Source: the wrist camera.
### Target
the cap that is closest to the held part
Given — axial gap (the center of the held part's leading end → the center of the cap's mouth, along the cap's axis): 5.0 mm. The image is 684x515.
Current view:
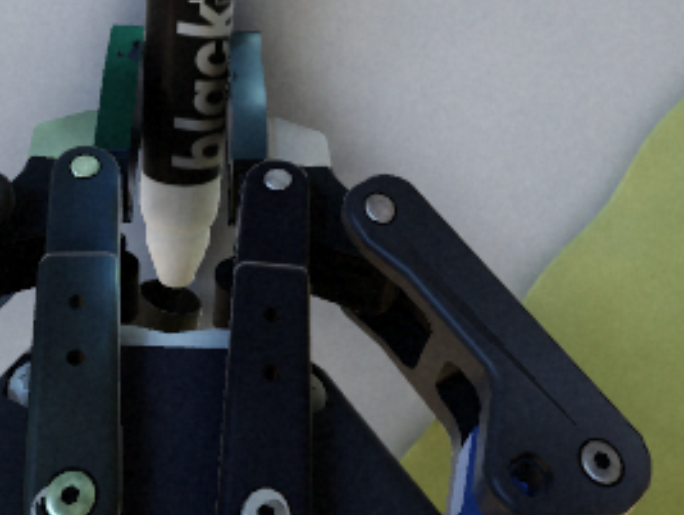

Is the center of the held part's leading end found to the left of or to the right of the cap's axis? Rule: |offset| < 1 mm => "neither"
neither
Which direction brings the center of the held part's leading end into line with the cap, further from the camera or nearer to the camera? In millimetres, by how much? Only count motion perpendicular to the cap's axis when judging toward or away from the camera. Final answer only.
0 mm
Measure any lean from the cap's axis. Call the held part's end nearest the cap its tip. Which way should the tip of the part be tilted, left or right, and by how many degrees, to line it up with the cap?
Left, 13 degrees
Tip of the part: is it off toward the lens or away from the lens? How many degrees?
Away from the lens, 8°
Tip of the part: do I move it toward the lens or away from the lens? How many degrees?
Toward the lens, 8°
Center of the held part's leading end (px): [175, 278]
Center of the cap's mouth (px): [170, 297]
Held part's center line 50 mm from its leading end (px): [185, 77]
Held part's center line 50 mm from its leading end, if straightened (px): [240, 80]
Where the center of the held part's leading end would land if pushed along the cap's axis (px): [169, 296]
